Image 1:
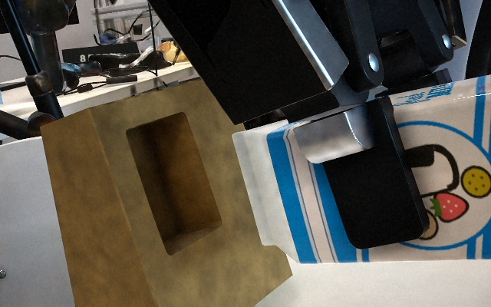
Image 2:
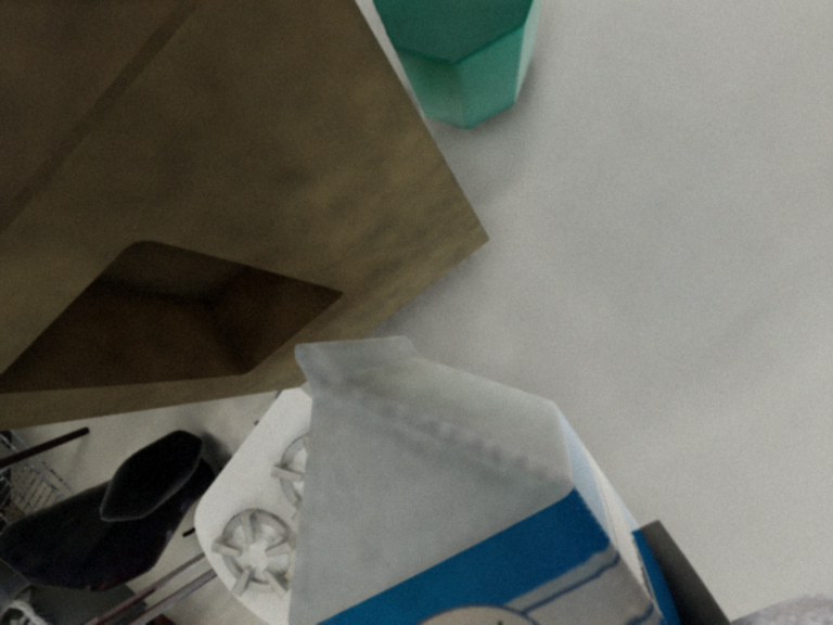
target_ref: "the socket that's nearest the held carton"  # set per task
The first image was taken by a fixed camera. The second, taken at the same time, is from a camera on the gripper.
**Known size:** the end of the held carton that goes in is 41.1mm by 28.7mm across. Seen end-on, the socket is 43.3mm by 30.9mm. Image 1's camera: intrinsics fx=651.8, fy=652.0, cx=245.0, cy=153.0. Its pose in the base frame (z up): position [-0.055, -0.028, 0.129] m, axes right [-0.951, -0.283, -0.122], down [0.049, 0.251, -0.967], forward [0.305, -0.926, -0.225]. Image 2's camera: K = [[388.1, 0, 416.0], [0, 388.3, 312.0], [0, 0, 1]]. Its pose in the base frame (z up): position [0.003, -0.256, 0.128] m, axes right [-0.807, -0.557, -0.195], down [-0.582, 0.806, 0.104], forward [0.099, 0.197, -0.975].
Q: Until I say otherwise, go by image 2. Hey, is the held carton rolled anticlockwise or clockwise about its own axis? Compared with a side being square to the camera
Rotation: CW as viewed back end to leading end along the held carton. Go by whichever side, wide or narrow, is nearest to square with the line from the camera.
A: Anticlockwise

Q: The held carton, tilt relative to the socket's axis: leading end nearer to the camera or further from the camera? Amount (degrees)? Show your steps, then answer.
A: If it were straight, the held carton would be seen about 74° from end-on
It's seen about 78° from end-on
Its back end leans 78 - 74 = 4° further from the camera, so its leading end points nearer to the camera
So: Nearer, 4 deg

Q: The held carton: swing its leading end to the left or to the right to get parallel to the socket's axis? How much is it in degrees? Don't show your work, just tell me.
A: 0 deg

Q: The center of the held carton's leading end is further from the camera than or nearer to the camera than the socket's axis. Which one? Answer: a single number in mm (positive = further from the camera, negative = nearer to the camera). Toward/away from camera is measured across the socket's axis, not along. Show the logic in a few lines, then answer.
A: Image 2: leading end at x=364, y=339, socket at x=211, y=331
Image 1: leading end at x=247, y=190, socket at x=176, y=180
Let g be the gap along the axis, d the offset away from image 2's camera, and s the offset to the right in image 2
s ≈ 20.8 mm
In image 2 it looks 11.0 mm out along the axis: 0.89 g + 0.45 d - 0.07 s = 11.0
In image 1 it looks 9.2 mm across the axis (down is positive): 0.91 d + 0.41 s = 9.2
Solving: g = 13.6 mm, d = 0.7 mm
So: +0.7

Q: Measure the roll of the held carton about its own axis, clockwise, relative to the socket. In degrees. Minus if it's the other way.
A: -1
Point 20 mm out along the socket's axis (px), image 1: x=220, y=169
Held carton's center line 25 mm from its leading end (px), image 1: x=306, y=183
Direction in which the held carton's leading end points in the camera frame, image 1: [-0.77, 0.13, 0.63]
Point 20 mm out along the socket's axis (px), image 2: x=264, y=438
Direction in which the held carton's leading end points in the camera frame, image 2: [-0.53, -0.83, 0.19]
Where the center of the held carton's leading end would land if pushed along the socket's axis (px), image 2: x=326, y=278
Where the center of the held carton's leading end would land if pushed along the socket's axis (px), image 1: x=217, y=196

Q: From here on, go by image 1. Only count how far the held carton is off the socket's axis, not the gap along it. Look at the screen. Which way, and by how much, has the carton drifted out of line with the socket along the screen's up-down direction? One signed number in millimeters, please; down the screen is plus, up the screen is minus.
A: +8.7 mm

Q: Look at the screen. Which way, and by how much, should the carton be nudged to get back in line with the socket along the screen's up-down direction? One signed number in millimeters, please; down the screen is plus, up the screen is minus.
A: -8.7 mm

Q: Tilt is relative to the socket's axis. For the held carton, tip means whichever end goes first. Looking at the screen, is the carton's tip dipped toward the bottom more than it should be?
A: No

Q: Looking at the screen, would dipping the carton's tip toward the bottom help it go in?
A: Yes
